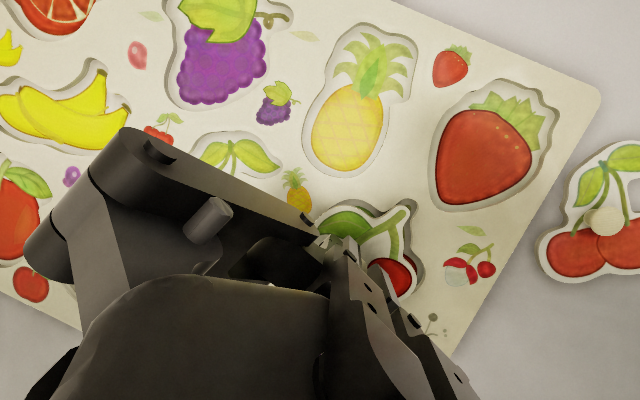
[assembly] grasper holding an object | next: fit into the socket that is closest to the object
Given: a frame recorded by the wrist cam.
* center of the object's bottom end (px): (346, 262)
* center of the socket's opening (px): (354, 259)
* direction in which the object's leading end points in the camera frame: [0.12, -0.14, 0.98]
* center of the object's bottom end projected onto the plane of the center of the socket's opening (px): (346, 261)

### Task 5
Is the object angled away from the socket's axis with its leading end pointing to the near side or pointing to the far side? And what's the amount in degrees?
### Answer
0°

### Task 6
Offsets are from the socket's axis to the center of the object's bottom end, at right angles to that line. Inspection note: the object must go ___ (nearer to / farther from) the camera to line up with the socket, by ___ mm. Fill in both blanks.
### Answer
Nearer to, 1.5 mm

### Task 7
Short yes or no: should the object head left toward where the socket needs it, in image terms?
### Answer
No

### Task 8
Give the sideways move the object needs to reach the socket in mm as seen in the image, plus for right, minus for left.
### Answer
+3.9 mm
